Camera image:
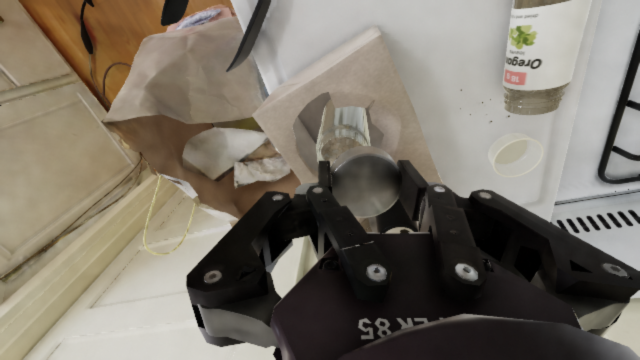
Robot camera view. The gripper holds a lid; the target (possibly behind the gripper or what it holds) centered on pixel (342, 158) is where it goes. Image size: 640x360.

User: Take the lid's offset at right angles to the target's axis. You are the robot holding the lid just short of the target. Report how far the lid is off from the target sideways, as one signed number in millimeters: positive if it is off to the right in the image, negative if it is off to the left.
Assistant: +13.4 mm
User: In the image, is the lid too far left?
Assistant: No
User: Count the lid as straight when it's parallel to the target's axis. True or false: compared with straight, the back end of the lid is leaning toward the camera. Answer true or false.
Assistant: true
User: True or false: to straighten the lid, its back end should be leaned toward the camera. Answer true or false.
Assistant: false
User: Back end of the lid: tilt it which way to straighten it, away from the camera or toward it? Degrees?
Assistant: Away from the camera, 8°
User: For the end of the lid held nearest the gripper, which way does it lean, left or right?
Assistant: right
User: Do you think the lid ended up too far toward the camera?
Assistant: Yes
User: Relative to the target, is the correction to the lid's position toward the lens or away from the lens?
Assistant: Away from the lens
